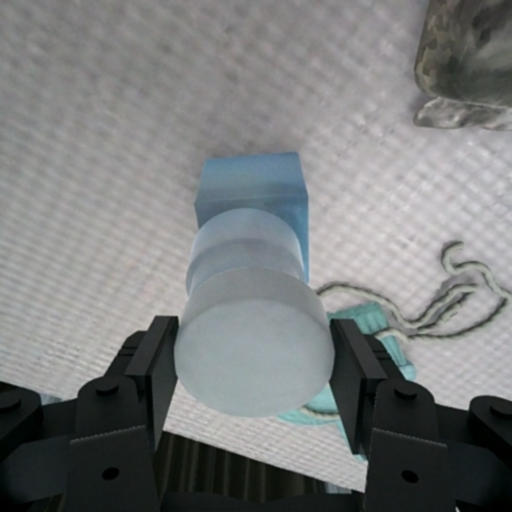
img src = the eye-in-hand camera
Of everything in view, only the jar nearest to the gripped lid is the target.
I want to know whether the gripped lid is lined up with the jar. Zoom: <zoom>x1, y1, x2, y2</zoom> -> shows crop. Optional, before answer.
<zoom>150, 180, 420, 450</zoom>
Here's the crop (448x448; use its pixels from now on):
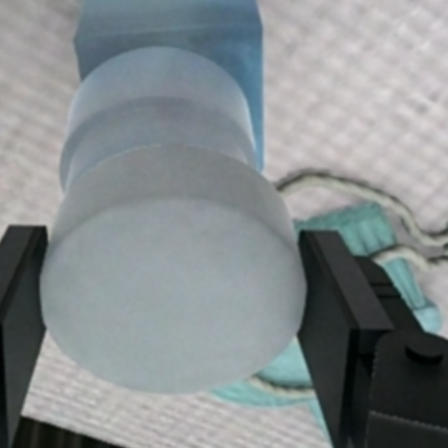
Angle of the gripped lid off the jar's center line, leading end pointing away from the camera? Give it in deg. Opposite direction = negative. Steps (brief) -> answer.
If it were straight, the gripped lid would be seen about 45° from end-on
It's seen about 40° from end-on
Its rear end leans 45 - 40 = 5° closer to the camera, so its leading end points farther from the camera
Answer: 5
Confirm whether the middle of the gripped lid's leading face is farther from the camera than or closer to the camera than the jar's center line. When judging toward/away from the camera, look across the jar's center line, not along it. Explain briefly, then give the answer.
Leading end at (173, 243), jar at (158, 223)
Gap along the axis ≈ 14.8 mm
Pushed straight on, it lands at (172, 196)
Its miss has a component of 26.2 px closer to the camera
Scale that way ≈ 3.22 px/mm
Offset = 26.2 / 3.22 = 8.1 mm
Answer: closer
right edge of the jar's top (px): (256, 222)
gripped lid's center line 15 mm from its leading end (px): (172, 295)
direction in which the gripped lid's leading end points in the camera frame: [0.00, -0.50, 0.86]
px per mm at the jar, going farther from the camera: 3.1
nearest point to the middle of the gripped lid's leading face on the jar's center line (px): (158, 270)
